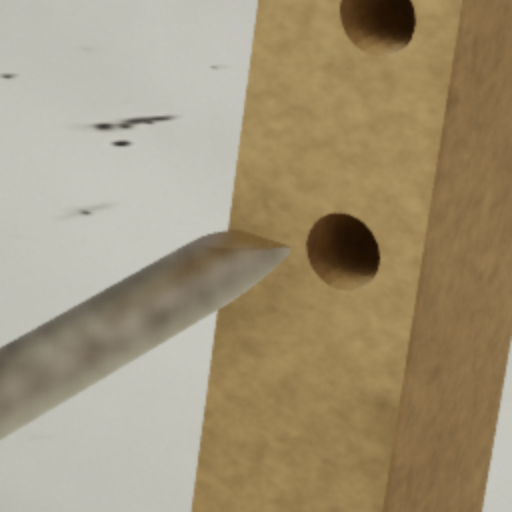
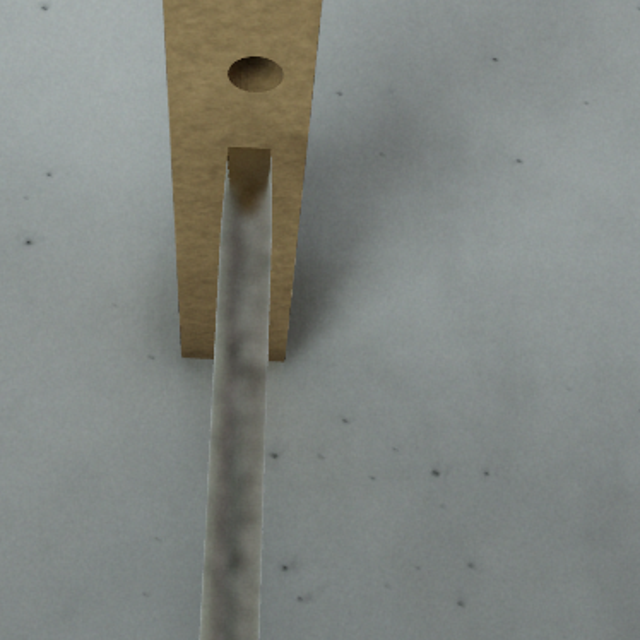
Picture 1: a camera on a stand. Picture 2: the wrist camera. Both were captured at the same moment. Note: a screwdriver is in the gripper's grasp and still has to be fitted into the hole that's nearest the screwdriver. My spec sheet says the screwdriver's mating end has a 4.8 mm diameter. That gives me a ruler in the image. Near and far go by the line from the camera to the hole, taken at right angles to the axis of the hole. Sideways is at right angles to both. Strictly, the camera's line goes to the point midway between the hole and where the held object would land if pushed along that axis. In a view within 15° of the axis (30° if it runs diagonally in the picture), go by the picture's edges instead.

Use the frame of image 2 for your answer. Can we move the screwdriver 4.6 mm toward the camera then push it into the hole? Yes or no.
No. That move goes the wrong way. Move the screwdriver 4.6 mm away from the camera. Then push it straight in.

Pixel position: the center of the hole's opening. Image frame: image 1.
[343, 252]

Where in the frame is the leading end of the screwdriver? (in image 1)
[263, 241]

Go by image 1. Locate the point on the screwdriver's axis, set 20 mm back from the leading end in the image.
[116, 326]

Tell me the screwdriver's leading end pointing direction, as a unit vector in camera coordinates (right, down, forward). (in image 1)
[0.38, -0.32, 0.87]

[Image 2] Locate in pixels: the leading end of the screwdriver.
[249, 149]

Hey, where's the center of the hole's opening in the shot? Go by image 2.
[255, 74]

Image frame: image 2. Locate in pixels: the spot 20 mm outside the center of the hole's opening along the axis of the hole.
[249, 236]

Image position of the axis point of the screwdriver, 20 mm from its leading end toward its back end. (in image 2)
[242, 329]

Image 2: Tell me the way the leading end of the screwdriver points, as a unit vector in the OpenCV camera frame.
[0.03, -0.89, 0.46]

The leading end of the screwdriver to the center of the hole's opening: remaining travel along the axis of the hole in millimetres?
13.0 mm

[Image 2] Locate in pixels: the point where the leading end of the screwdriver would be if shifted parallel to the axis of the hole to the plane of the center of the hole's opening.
[253, 45]

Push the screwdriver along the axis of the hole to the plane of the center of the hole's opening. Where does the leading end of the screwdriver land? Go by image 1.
[347, 191]
